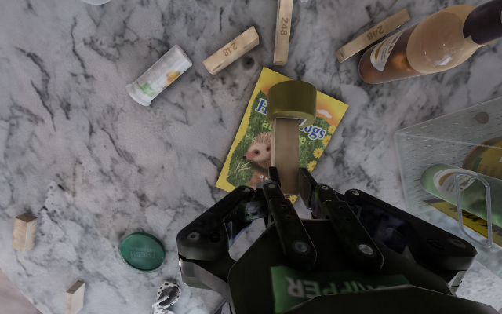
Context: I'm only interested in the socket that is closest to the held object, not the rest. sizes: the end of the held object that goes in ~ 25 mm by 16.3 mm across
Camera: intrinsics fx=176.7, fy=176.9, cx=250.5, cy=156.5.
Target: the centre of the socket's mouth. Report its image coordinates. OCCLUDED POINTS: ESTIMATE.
[290, 121]

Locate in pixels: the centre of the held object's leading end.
[285, 121]

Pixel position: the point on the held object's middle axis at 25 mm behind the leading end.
[285, 144]

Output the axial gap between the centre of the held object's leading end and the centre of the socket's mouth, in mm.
1.3

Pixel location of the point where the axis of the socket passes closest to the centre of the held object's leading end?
[289, 122]

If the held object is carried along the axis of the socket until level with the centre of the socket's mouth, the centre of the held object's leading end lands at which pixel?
[285, 120]

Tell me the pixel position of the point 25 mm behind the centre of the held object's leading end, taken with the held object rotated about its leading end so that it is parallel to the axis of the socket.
[283, 144]

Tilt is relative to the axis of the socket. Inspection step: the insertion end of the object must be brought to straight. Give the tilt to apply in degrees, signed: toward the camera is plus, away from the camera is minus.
4°

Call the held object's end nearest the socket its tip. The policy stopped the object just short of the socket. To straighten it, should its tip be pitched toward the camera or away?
Its tip should be pitched toward the camera.

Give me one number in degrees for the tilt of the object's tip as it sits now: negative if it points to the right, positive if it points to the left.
+4°

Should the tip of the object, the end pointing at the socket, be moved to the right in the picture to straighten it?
Yes

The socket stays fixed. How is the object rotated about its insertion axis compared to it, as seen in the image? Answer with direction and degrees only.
clockwise 8 degrees

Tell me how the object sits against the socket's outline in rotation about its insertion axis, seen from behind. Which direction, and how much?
Clockwise, 8 degrees

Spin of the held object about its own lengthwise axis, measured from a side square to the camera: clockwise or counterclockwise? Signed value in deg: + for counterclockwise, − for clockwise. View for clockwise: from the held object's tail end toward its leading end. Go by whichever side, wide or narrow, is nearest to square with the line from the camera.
-18

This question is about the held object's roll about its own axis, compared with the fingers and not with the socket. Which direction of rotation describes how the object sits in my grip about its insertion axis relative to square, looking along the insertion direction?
Clockwise

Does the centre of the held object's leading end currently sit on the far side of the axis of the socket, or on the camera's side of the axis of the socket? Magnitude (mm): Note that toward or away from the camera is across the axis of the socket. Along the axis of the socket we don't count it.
Unclear from this view: probably between 4.0 mm to the camera's side and 8.0 mm to the far side. I'd look again from closer, or from another side.
